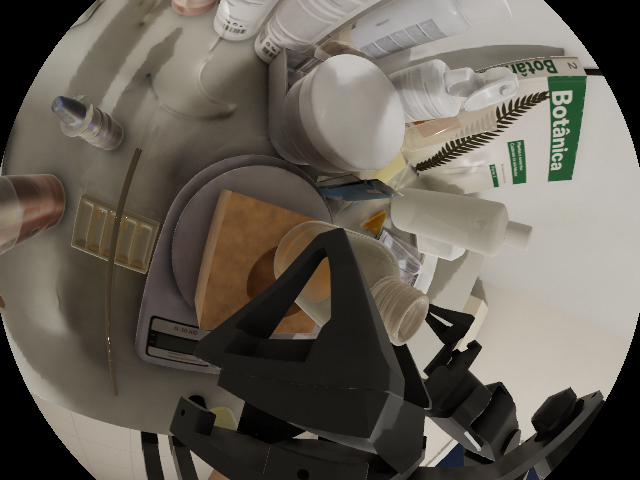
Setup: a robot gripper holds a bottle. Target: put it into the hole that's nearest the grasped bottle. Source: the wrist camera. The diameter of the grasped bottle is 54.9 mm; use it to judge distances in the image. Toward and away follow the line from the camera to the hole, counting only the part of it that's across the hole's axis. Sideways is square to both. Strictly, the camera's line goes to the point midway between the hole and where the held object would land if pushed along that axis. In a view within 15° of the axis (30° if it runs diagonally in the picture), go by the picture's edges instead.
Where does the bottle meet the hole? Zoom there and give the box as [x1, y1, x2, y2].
[180, 100, 480, 400]
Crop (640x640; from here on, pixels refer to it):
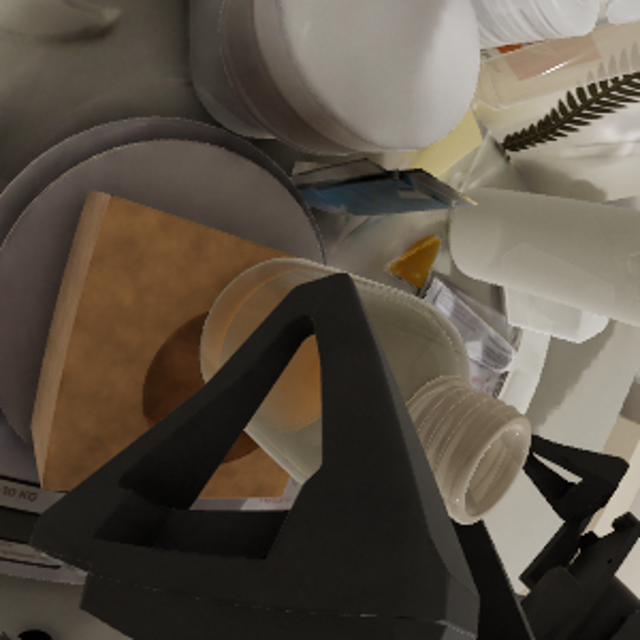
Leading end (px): x=275, y=339
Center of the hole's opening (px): x=226, y=390
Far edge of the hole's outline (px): x=279, y=427
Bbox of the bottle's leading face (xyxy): [198, 258, 340, 413]
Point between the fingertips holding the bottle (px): x=373, y=358
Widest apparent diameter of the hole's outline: 172 px
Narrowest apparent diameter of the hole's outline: 142 px
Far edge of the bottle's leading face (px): x=320, y=378
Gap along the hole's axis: 3 mm
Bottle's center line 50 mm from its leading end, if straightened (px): x=378, y=402
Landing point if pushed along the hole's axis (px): x=271, y=336
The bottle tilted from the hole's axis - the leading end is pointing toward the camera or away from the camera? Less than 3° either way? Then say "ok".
ok
